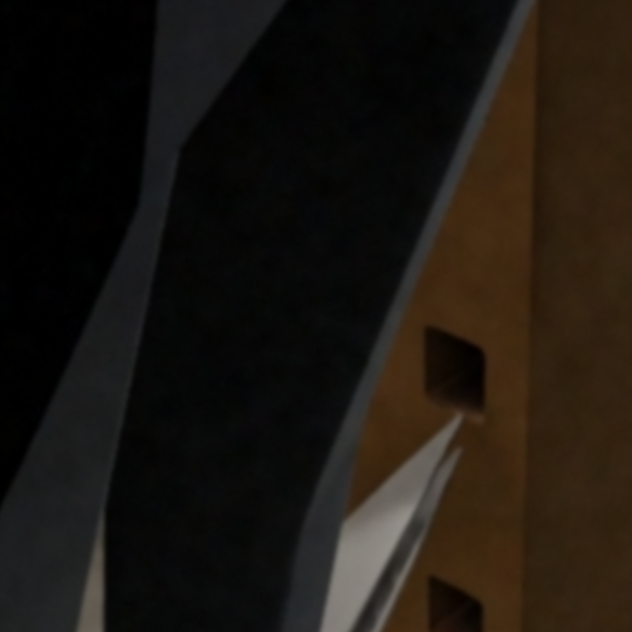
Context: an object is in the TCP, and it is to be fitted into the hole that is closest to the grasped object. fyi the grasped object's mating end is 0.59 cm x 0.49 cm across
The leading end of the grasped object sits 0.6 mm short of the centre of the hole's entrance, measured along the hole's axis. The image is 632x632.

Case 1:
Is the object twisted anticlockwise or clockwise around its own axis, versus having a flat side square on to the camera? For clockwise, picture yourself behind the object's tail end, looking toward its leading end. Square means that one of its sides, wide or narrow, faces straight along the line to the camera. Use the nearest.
Anticlockwise
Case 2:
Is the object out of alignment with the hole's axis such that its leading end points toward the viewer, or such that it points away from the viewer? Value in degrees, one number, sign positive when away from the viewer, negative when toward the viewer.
20
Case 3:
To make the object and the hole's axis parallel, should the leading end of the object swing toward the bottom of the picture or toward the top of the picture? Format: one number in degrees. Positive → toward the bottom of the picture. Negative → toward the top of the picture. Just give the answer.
11
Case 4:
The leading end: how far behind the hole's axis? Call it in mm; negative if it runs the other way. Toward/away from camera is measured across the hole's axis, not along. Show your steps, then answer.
Leading end at [460, 433], hole at [454, 375]
Gap along the axis ≈ 0.6 mm
Pushed straight in, it lands at [465, 430]
Its miss has a component of 20.6 px away from the viewer
Scale that way ≈ 8.24 px/mm
Offset = 20.6 / 8.24 = 2.5 mm
=> 2.5
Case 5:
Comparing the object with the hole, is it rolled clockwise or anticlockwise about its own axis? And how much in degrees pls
Anticlockwise, 1°
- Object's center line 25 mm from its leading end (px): [342, 599]
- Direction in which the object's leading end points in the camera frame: [0.30, -0.49, 0.82]
